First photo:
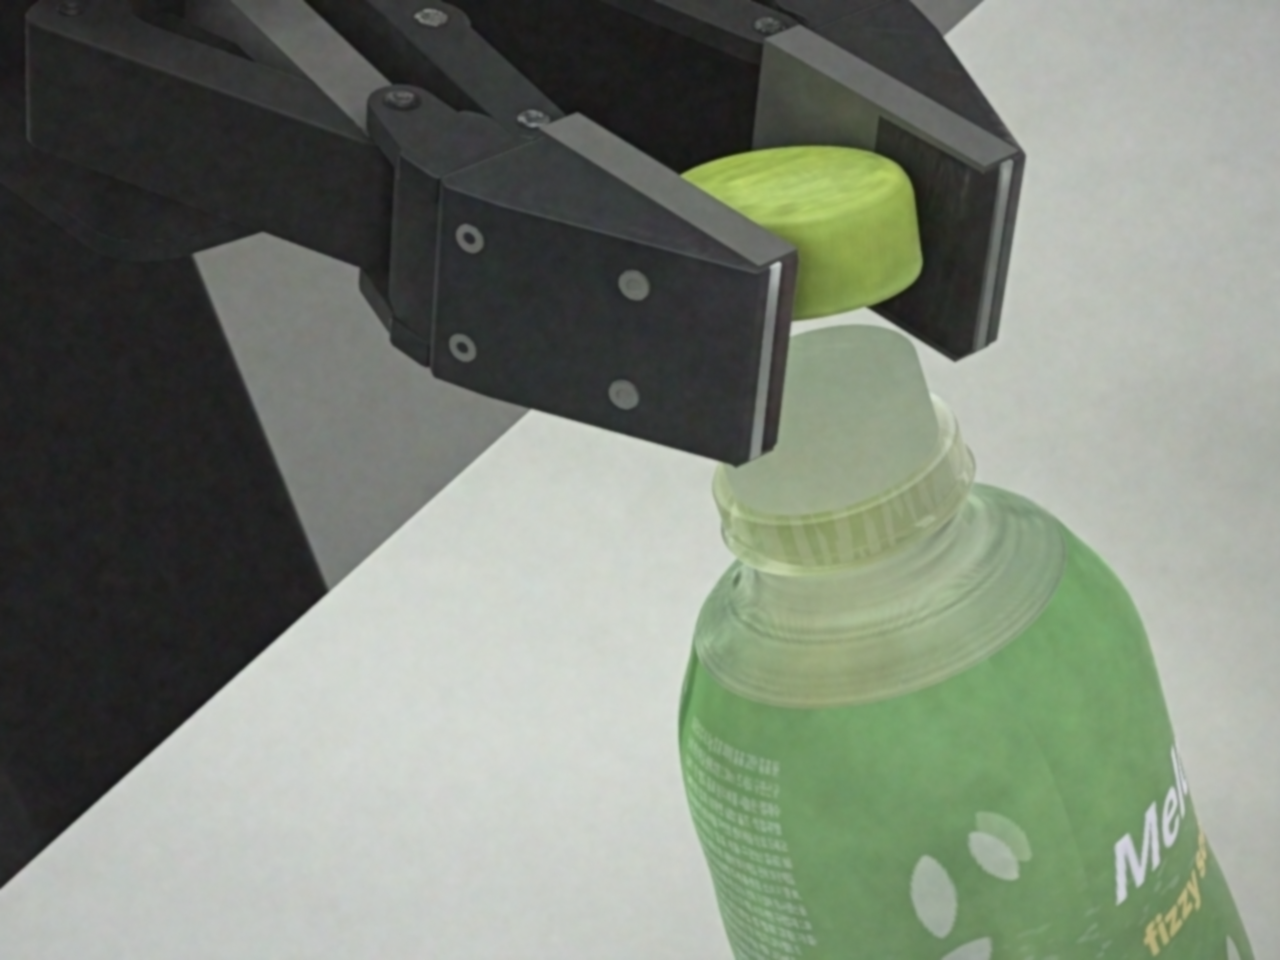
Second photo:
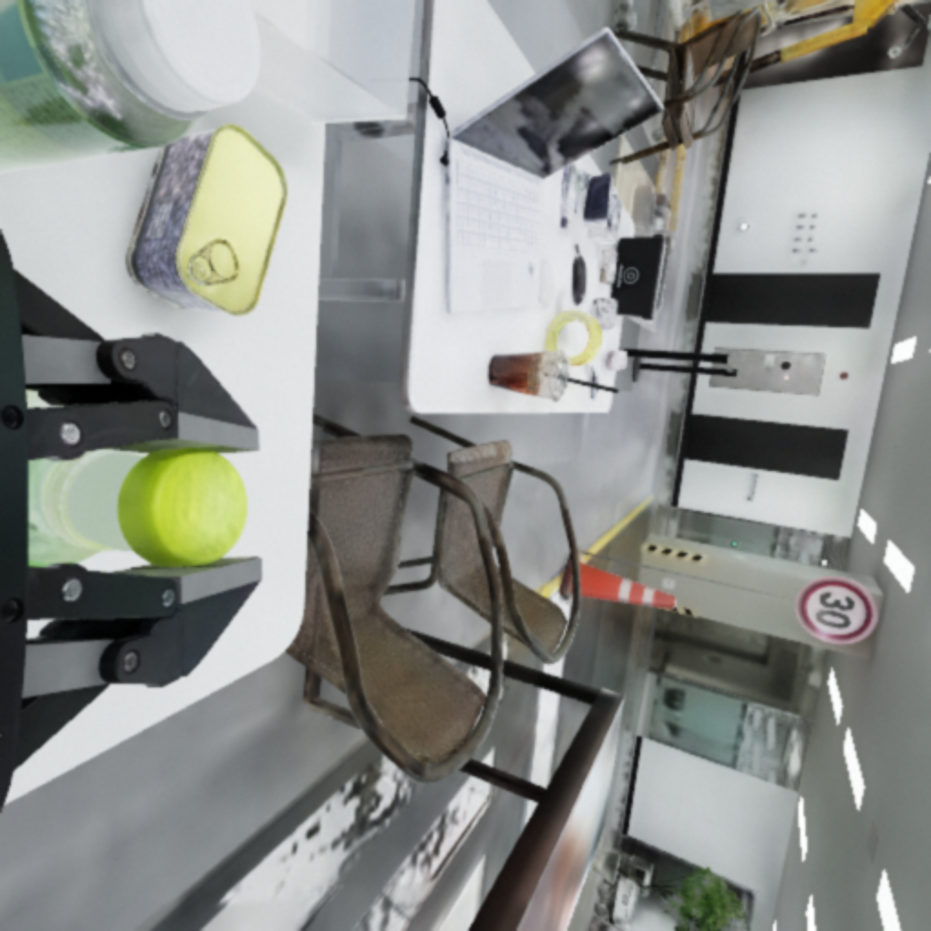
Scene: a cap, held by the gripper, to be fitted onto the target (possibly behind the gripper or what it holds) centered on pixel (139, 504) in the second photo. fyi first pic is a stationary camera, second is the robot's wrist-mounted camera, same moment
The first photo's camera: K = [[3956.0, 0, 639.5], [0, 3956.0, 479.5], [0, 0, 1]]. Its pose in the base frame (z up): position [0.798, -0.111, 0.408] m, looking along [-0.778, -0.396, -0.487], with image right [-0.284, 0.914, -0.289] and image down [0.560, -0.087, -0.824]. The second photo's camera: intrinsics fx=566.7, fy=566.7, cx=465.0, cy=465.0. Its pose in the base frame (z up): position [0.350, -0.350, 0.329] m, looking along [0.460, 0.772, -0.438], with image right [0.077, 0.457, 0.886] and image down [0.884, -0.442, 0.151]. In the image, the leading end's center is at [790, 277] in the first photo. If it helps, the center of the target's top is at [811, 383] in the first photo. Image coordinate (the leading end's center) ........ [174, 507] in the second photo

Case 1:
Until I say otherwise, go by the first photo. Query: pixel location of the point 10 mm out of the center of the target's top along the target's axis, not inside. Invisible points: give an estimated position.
[788, 311]
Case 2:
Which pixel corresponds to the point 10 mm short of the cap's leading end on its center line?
[781, 196]
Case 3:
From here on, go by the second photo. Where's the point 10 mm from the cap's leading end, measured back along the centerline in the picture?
[201, 505]
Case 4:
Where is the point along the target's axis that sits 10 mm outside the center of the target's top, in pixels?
[163, 511]
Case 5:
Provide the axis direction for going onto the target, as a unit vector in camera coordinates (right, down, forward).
[-0.89, -0.15, 0.44]
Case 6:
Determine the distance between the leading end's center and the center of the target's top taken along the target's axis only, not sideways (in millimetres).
14
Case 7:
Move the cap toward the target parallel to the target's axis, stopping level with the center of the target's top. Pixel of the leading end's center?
[141, 498]
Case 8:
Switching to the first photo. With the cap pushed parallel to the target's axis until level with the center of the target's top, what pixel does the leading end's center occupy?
[821, 376]
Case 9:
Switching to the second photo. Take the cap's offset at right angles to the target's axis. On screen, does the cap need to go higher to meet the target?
No
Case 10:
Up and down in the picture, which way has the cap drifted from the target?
Up
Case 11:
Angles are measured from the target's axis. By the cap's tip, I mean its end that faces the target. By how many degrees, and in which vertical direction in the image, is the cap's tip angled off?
13.0° down
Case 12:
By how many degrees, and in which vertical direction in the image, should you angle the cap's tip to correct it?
13.0° up
